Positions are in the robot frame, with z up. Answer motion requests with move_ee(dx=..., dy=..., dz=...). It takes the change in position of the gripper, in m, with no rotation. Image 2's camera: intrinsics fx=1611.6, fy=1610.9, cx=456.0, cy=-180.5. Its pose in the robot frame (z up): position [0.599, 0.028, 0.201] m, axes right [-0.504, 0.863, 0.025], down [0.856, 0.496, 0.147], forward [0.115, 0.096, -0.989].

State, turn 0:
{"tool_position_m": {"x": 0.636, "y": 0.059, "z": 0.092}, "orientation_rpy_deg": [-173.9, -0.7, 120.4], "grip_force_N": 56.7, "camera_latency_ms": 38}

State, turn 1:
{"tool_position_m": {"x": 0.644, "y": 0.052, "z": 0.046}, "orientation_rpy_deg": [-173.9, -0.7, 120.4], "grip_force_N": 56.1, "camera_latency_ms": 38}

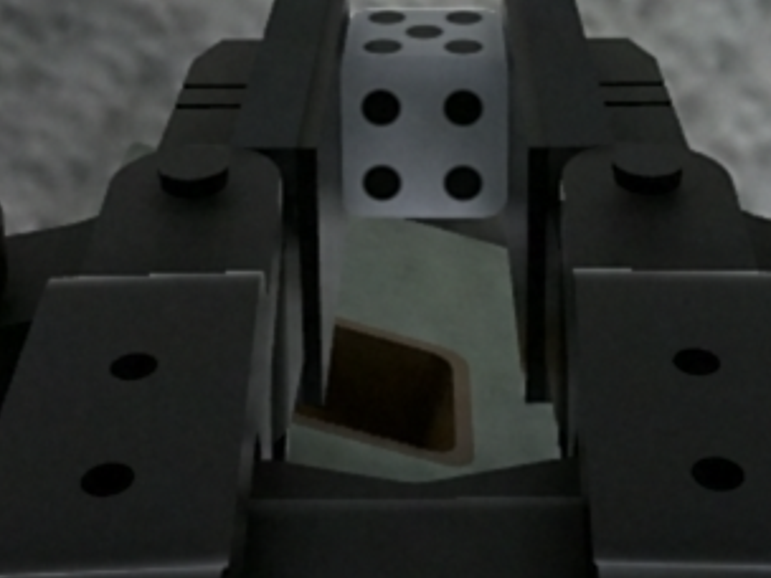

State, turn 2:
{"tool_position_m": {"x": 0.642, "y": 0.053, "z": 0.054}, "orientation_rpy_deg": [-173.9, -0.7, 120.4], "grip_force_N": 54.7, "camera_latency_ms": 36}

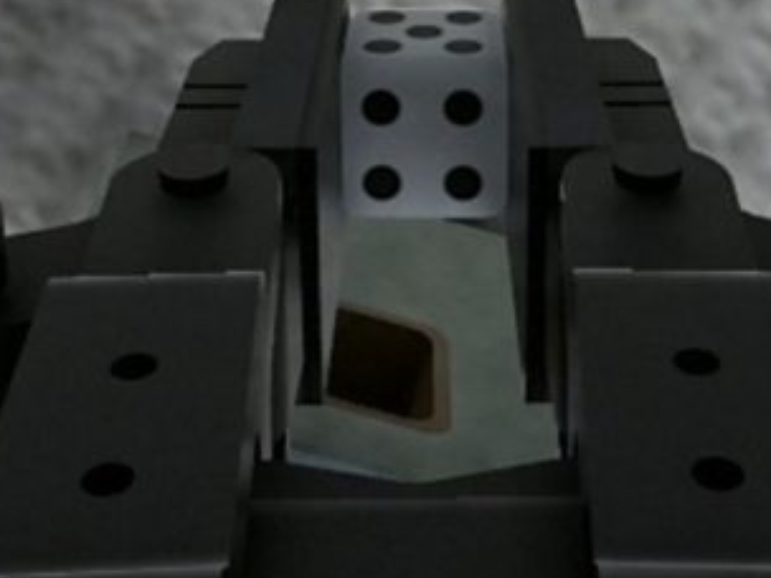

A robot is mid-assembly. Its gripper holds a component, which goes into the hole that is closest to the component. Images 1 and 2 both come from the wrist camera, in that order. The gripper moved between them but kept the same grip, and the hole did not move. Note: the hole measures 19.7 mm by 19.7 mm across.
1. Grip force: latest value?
54.7 N

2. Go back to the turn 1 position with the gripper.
move_ee(dx=0.002, dy=-0.001, dz=-0.008)
